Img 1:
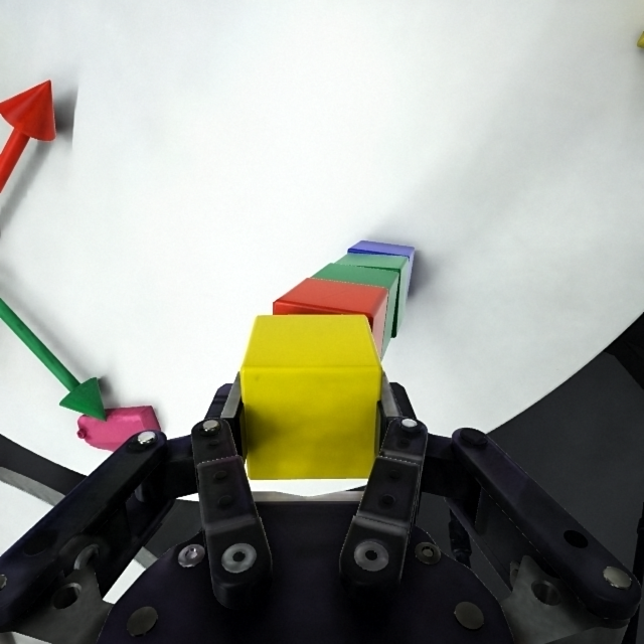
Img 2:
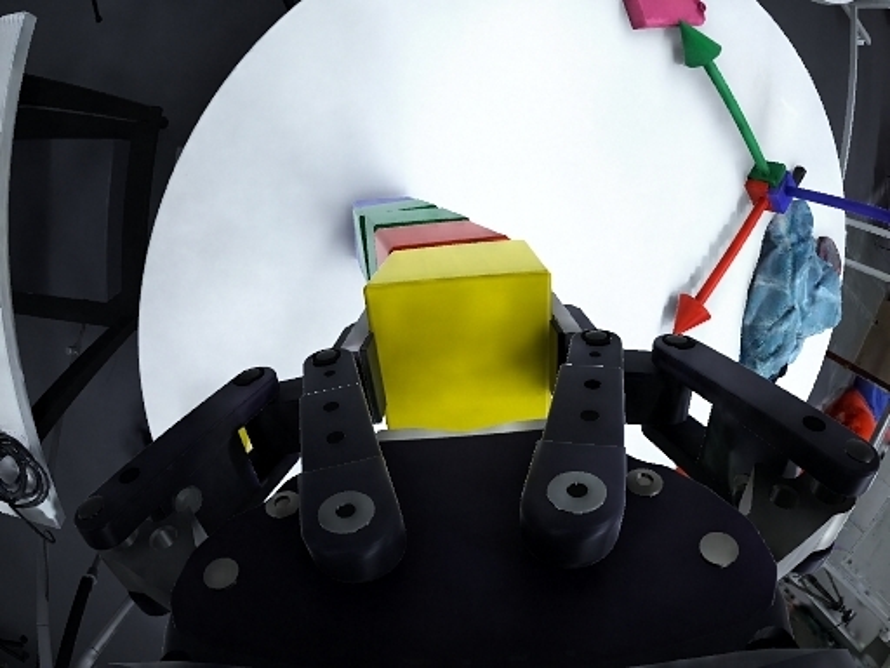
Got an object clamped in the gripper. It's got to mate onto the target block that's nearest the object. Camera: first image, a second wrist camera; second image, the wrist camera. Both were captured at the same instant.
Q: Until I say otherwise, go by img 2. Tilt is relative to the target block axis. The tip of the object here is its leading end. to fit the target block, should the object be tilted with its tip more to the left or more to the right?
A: left
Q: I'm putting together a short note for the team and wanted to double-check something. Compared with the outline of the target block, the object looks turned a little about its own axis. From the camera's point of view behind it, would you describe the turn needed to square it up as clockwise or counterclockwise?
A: Clockwise
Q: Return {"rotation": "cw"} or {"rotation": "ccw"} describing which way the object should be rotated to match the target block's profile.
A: {"rotation": "cw"}
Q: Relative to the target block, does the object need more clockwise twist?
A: Yes.
